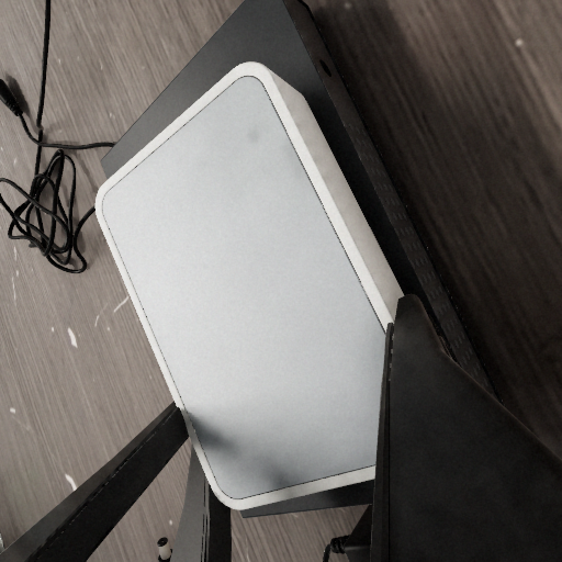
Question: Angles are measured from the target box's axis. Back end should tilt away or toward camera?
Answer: away

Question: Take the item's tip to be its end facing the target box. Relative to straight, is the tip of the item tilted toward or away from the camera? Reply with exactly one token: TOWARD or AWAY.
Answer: AWAY

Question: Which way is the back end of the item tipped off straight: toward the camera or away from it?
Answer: The back end is tipped toward the camera.

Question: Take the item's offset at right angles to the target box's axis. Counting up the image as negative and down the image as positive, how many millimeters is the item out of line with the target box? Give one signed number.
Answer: +5.1 mm

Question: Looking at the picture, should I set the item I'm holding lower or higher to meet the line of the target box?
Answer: higher

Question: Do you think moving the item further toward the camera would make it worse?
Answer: Yes

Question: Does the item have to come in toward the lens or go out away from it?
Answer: out
